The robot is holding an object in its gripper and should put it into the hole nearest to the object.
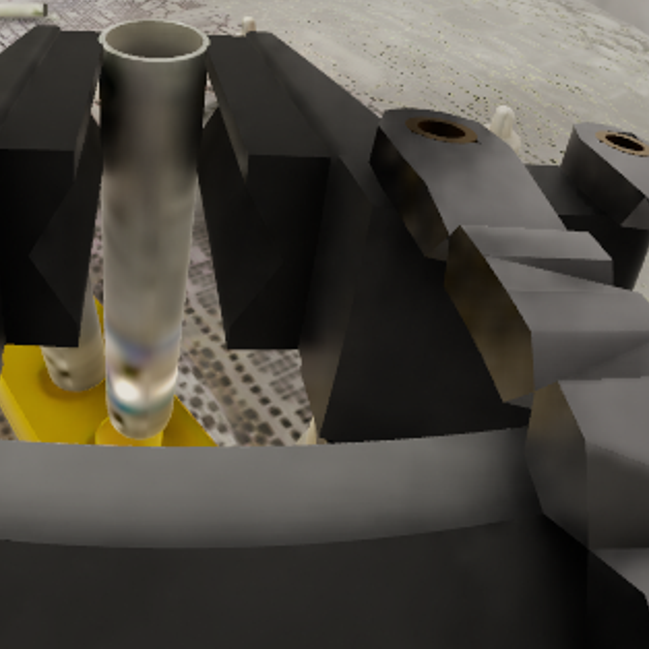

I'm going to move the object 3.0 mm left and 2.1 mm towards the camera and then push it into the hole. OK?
Not yet. Tilt the object's top 4.9° left, pivoting on its leading end. Then make that move, and push it straight in.

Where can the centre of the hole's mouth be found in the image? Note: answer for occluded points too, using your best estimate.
(128, 437)

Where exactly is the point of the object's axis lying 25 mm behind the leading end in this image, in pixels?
(141, 356)

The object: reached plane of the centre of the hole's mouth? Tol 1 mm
No

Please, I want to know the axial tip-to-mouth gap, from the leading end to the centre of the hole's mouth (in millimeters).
3.7

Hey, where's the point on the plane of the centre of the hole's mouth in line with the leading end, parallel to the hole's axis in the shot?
(140, 428)

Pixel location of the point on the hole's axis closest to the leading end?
(127, 429)
